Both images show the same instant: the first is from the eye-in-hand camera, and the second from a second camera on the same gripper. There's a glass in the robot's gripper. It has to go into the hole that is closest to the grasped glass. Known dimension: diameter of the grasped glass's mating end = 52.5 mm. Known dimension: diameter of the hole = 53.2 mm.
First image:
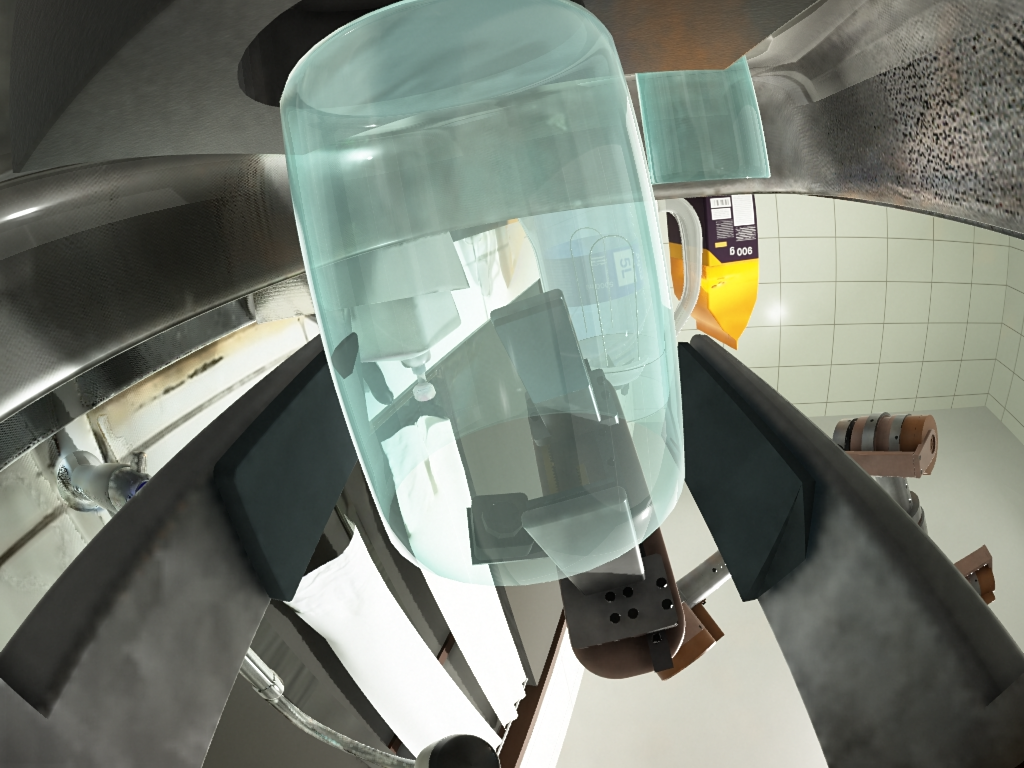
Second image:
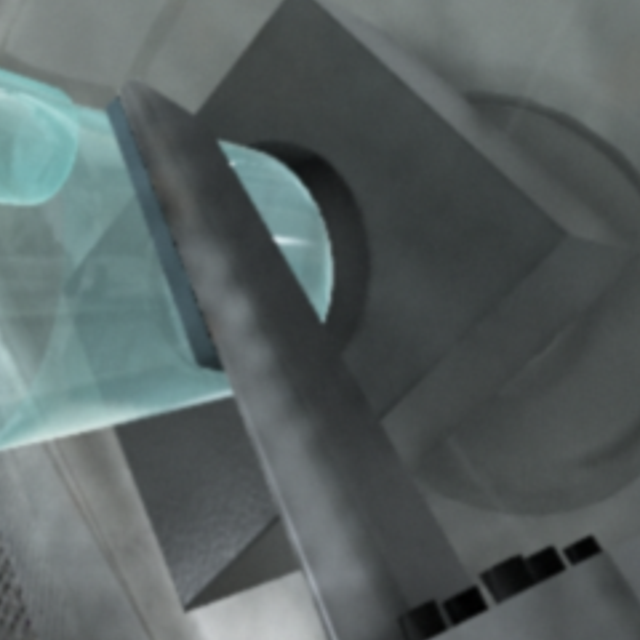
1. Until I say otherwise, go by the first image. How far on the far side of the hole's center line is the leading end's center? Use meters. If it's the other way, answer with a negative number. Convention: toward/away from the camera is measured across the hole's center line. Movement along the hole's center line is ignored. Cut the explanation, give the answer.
0.000
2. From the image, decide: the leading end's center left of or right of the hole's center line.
right
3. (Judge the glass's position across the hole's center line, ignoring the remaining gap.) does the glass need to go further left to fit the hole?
yes
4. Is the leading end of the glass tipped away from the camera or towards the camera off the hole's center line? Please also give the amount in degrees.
away, 3°
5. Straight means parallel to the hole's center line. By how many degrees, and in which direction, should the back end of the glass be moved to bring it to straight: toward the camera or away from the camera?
3°, away from the camera
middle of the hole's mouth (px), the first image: [412, 50]
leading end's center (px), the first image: [444, 66]
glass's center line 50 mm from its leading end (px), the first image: [507, 367]
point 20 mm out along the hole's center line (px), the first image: [435, 165]
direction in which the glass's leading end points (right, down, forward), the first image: [-0.19, -0.92, -0.34]
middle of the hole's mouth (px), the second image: [264, 257]
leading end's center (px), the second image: [239, 263]
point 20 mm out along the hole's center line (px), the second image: [205, 250]
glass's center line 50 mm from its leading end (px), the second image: [64, 259]
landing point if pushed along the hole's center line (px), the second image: [249, 264]
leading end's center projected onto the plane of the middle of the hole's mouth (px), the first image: [440, 45]
